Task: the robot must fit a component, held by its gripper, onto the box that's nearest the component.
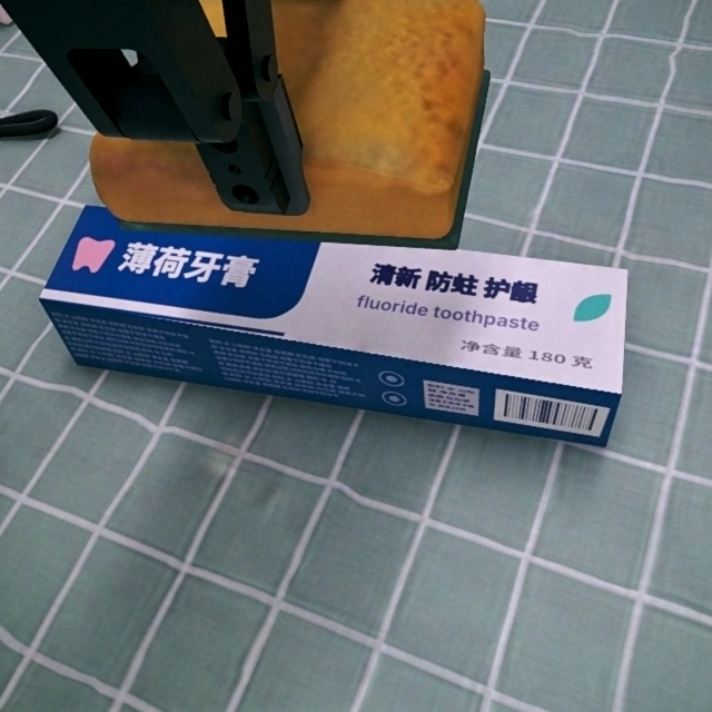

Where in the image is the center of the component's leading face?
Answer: (308, 154)
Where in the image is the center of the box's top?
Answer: (315, 285)
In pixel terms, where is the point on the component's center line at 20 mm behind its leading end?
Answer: (291, 99)
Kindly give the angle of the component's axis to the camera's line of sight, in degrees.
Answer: 48
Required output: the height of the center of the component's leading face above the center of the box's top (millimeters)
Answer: 68
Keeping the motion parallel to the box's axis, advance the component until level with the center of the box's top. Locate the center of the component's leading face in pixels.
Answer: (342, 289)
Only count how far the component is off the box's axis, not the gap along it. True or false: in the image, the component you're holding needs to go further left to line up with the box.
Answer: True
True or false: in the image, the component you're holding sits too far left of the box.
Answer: False
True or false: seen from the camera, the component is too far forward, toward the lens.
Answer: True
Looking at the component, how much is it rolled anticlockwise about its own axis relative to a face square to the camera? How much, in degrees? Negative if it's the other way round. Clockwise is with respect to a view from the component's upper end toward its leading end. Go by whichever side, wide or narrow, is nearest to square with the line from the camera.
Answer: -26
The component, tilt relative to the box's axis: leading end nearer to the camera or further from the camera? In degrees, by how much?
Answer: 1° nearer
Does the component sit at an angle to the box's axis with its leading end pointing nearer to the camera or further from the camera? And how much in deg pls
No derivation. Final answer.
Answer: 1° nearer
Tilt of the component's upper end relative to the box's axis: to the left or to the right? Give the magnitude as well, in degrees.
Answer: 2° left
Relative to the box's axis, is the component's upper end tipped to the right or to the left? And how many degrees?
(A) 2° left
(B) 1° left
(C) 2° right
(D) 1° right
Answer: A
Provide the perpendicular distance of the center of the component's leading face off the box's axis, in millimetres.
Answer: 11
